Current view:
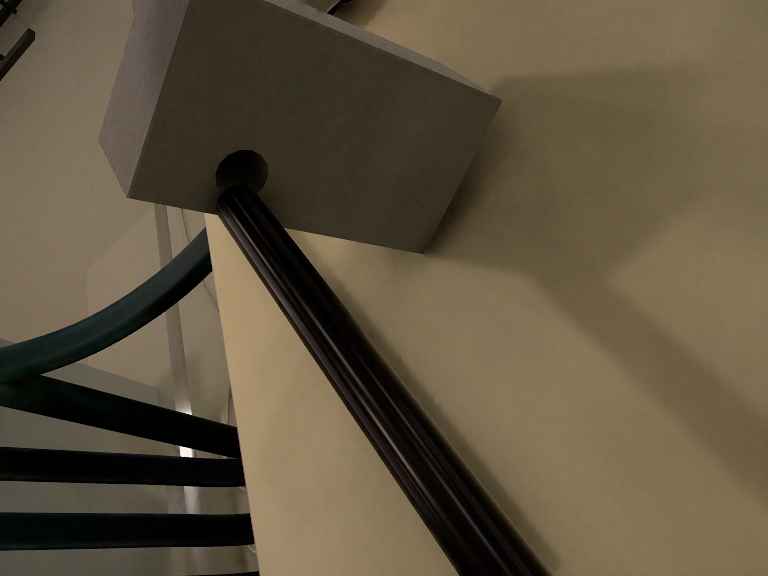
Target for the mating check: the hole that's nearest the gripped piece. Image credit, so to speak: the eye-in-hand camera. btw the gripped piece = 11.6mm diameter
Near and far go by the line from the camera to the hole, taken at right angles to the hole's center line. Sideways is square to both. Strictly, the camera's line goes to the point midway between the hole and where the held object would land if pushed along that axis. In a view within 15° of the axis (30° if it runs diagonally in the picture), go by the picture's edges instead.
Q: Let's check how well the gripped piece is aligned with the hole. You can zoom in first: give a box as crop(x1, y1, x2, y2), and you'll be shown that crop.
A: crop(130, 130, 360, 360)
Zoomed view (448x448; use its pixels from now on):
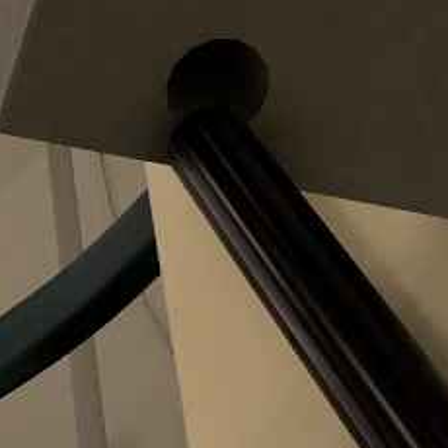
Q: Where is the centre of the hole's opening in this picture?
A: (218, 88)
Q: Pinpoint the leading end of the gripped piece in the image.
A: (209, 145)
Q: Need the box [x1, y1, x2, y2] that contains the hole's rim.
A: [165, 38, 269, 135]
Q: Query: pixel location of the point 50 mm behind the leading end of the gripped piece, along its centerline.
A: (375, 376)
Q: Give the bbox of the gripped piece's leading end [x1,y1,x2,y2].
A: [166, 106, 249, 182]
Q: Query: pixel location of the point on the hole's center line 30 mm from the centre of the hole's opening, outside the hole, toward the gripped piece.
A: (308, 202)
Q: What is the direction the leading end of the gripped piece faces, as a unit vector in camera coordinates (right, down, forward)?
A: [-0.50, -0.57, 0.65]
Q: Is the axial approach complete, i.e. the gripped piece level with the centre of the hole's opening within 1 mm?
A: yes
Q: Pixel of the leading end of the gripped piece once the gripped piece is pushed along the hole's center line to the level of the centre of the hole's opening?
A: (206, 142)
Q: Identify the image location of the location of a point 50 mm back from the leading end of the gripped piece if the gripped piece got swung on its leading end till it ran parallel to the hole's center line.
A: (366, 363)
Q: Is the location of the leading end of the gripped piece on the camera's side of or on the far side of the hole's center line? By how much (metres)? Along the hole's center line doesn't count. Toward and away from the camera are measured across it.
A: far side, 0.0056 m
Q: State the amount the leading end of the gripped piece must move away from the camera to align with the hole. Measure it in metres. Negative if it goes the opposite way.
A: -0.0056
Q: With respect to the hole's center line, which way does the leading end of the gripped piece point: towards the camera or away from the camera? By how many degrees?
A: towards, 3°
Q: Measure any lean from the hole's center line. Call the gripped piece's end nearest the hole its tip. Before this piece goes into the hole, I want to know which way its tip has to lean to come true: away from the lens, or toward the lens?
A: Away from the lens
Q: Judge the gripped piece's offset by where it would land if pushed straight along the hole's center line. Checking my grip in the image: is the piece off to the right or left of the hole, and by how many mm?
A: Left, 5.5 mm
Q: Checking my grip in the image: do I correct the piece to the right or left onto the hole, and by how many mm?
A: Right, 5.5 mm
